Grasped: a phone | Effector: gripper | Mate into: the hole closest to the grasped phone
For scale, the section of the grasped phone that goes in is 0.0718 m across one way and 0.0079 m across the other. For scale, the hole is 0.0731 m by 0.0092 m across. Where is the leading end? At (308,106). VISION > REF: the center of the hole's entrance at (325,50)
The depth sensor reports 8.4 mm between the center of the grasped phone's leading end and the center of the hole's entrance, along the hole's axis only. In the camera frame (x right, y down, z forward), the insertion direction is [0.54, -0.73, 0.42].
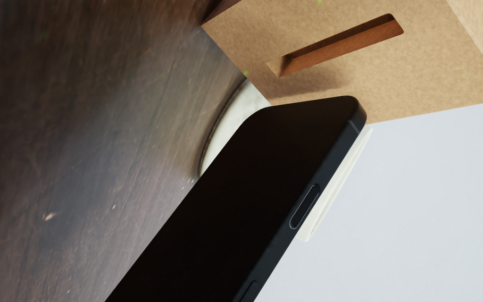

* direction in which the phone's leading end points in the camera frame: [0.54, -0.73, 0.42]
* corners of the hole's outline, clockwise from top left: (265,63), (390,12), (405,33), (278,77)
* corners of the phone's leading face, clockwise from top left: (261,106), (354,92), (364,106), (270,118)
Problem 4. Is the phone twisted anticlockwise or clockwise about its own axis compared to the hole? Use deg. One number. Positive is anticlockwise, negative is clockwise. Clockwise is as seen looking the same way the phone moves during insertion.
-5
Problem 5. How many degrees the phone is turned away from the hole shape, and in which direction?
5° clockwise
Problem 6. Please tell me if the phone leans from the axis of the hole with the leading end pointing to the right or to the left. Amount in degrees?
0 degrees
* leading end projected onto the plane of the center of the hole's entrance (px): (317,93)
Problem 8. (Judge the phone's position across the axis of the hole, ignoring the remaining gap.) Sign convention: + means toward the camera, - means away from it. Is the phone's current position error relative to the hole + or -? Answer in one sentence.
The error is -.
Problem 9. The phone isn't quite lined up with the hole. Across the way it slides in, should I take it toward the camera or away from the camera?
toward
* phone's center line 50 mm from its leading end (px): (245,194)
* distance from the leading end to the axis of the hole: 28 mm
